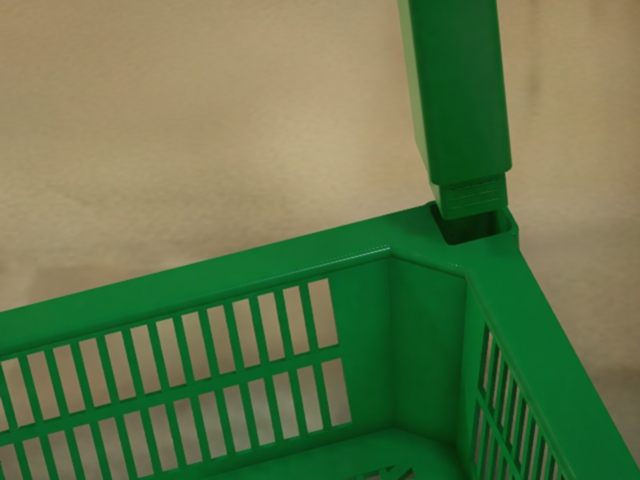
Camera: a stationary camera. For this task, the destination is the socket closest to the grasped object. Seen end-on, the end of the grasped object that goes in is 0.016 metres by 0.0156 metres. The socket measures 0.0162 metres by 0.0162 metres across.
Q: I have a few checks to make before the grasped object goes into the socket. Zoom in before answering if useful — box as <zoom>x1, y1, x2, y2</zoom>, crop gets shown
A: <zoom>250, 0, 640, 390</zoom>
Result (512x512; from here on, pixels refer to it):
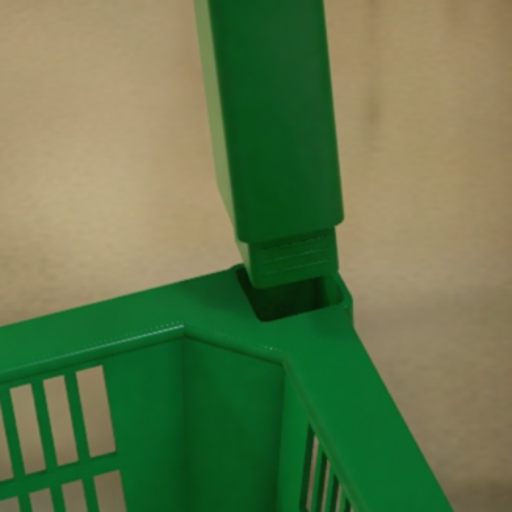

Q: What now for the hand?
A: Tilt the grasped object's top 3° towards the camera, pivoting on its bottom. Turn it 5° counterclockwise, as seen from its top. Move the grasped object 0.29 cm away from the camera. Then slide it straight in.

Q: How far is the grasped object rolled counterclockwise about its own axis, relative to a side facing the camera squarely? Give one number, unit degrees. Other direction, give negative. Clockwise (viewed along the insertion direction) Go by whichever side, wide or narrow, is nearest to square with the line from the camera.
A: 10
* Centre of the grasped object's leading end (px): (287, 257)
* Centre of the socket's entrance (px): (289, 285)
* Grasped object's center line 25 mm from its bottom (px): (274, 139)
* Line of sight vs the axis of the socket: 50°
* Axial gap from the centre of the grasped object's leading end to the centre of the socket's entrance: 0.88 cm
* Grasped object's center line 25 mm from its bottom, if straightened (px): (279, 143)
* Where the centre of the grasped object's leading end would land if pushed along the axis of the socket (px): (290, 295)
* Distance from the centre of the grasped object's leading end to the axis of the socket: 0.29 cm
